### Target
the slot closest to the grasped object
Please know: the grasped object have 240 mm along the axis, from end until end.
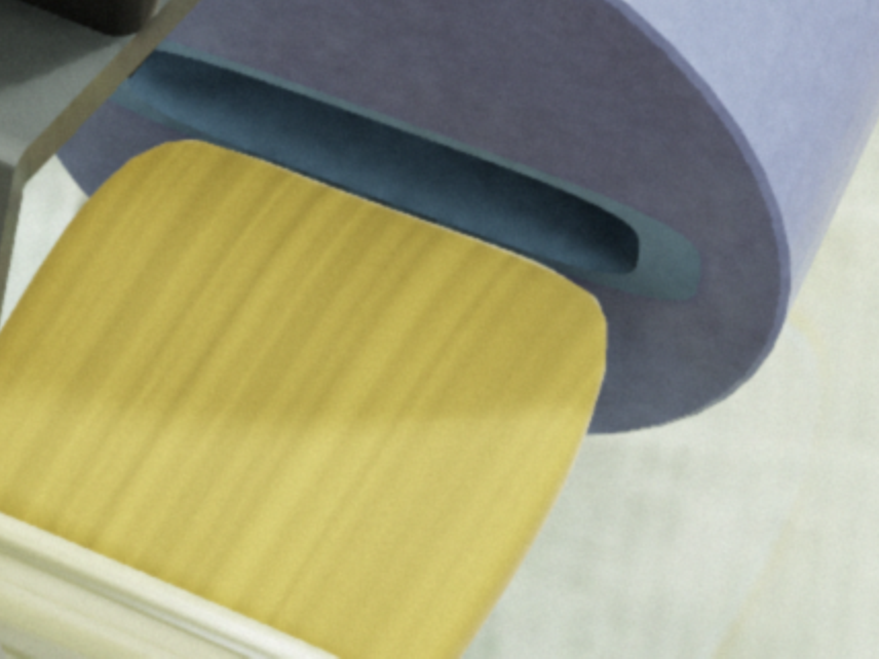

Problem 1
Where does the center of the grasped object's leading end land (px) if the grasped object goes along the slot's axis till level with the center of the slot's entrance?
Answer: (408,192)
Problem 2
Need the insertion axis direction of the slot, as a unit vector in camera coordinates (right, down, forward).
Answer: [0.43, -0.71, 0.56]
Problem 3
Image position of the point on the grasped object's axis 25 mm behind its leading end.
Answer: (297,370)
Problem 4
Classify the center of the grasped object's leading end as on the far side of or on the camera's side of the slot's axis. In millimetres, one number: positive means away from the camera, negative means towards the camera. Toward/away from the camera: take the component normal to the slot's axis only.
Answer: +2.6
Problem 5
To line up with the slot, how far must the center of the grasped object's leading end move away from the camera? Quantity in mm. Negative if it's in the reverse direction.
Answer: -2.6
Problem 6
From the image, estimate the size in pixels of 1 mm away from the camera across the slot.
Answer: 5.1
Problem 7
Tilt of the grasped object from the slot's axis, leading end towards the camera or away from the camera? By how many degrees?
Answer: 7° away
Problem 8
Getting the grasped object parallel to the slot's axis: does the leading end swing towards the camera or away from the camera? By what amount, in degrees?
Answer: 7° towards
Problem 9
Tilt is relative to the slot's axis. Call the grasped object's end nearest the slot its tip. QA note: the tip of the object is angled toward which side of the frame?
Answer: Right
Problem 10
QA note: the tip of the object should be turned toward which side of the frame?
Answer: Left
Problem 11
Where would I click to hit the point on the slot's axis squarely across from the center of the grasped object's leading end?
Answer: (364,181)
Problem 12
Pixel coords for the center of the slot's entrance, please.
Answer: (376,159)
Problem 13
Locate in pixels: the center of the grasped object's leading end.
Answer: (397,214)
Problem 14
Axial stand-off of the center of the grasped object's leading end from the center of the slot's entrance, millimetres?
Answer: 3.2 mm
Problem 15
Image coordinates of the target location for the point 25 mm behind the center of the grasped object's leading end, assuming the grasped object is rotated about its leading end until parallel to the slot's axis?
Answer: (299,390)
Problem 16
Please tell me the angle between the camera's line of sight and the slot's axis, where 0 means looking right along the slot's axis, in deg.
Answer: 56
